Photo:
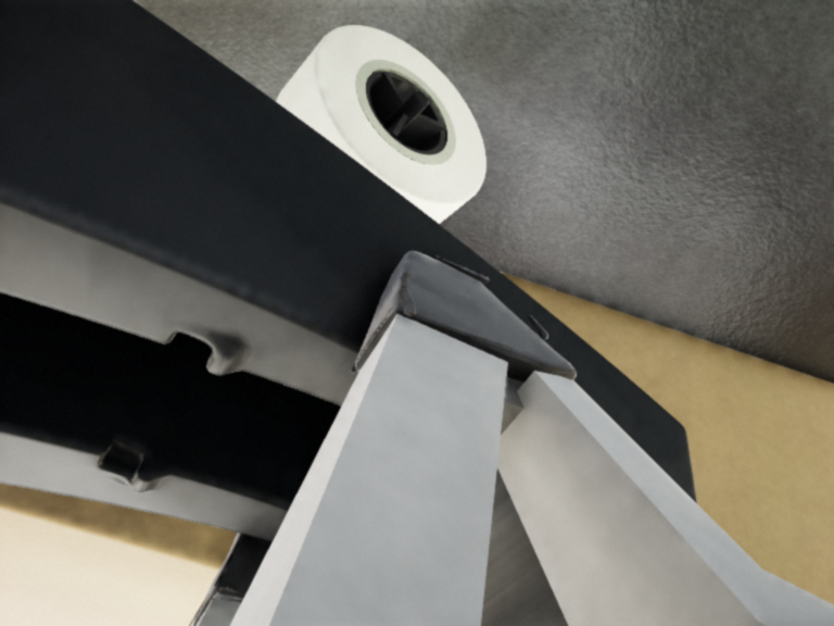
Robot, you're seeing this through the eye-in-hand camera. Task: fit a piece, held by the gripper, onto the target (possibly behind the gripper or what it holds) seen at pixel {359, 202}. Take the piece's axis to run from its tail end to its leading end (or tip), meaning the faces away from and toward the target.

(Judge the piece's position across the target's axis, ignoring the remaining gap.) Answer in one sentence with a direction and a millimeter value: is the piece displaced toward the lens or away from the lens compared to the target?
It is displaced 8 mm toward the lens.
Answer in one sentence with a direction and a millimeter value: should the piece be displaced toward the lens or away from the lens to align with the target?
It should be displaced 8 mm away from the lens.
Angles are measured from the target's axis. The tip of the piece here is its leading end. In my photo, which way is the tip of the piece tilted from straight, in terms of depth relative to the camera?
Away from the camera
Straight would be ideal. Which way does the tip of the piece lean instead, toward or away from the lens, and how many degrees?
Away from the lens, 13°
